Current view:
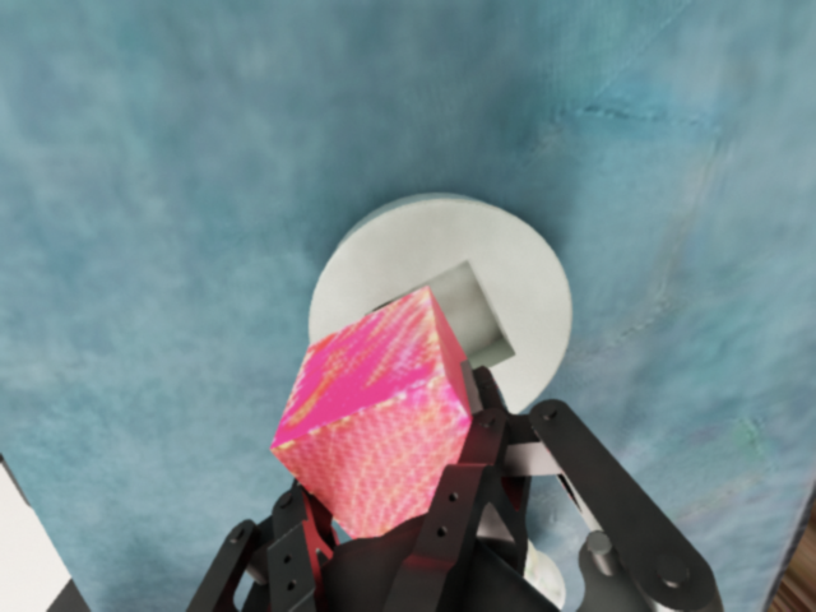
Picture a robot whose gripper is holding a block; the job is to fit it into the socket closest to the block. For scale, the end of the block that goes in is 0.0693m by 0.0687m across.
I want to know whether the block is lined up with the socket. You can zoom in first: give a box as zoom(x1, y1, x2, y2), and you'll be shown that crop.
zoom(220, 160, 600, 540)
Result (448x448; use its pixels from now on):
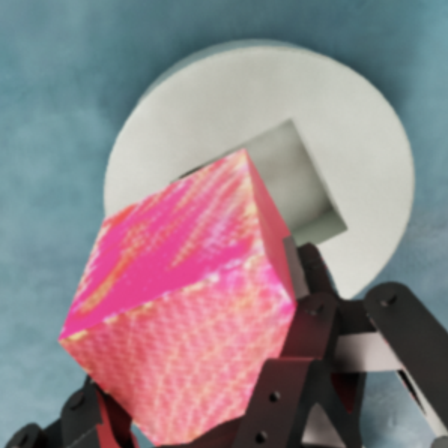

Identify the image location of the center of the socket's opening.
(261, 206)

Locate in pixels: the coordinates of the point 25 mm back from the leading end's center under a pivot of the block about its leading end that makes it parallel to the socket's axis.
(212, 275)

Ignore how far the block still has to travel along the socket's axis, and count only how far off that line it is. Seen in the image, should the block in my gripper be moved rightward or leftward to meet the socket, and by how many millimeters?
Rightward, 27.4 mm

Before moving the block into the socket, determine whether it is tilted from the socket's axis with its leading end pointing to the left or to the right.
right

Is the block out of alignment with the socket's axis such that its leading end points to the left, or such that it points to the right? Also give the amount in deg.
2° right

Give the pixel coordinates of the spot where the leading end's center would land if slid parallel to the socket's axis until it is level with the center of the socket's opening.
(208, 210)

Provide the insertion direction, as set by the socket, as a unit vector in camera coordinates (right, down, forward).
[-0.06, -0.36, 0.93]

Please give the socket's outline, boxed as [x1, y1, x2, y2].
[167, 115, 349, 285]

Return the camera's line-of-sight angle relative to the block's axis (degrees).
35

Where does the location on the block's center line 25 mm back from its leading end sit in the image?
(211, 279)

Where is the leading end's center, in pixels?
(210, 243)

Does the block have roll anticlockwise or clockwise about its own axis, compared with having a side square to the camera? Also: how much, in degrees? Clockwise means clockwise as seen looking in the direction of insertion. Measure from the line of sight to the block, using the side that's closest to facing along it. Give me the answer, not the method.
27° anticlockwise

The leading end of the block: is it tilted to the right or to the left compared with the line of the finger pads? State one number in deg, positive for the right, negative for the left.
0

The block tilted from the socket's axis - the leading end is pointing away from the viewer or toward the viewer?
toward

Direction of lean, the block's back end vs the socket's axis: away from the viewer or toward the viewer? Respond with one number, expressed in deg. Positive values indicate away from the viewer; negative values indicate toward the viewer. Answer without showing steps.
+4

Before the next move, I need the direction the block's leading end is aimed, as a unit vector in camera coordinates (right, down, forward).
[-0.03, -0.43, 0.90]
